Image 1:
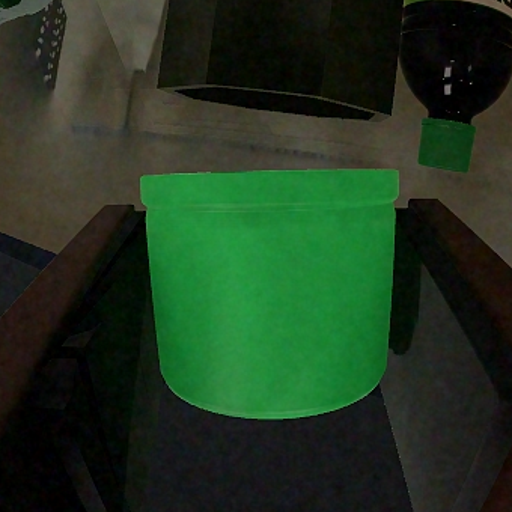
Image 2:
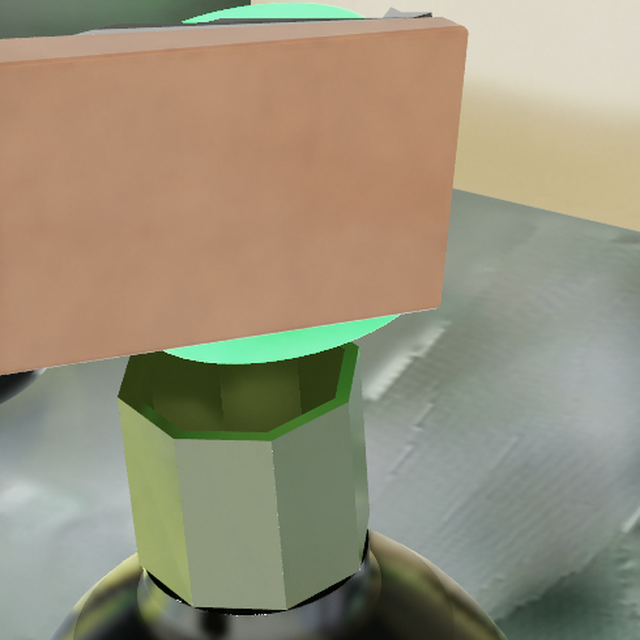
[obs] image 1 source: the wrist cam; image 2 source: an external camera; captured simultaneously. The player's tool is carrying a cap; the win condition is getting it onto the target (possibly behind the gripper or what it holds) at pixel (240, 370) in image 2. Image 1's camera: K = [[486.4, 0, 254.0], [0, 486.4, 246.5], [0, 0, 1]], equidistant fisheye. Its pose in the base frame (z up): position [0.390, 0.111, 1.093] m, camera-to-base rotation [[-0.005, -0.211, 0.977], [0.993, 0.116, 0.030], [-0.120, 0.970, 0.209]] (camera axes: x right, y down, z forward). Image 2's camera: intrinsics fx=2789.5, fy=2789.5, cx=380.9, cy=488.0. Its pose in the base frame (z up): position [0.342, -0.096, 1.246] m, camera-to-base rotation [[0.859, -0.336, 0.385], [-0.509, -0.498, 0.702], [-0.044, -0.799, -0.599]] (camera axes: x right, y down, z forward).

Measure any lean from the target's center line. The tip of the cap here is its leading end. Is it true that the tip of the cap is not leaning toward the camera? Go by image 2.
No
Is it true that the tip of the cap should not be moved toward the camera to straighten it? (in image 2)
Yes
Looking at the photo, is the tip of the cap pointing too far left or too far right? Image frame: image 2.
It's pointing too far right.
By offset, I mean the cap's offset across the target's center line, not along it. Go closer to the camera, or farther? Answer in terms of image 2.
Closer.
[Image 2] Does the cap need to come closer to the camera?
Yes.
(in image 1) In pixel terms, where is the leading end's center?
(269,170)
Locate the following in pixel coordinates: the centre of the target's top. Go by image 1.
(275,104)
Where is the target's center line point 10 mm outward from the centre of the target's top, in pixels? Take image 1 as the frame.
(264,197)
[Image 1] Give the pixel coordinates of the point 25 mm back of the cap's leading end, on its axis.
(273,369)
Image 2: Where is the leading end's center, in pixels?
(284,289)
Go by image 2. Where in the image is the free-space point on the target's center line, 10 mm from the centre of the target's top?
(233,286)
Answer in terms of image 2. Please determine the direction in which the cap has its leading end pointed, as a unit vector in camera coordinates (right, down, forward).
[0.17, 0.84, 0.51]
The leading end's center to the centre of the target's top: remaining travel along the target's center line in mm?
7.3 mm
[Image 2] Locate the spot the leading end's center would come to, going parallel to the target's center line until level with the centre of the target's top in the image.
(288,350)
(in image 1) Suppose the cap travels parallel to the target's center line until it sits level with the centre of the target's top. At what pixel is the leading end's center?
(277,109)
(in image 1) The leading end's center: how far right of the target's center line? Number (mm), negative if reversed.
0.2
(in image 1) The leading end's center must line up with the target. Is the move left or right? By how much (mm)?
Left, 0.2 mm
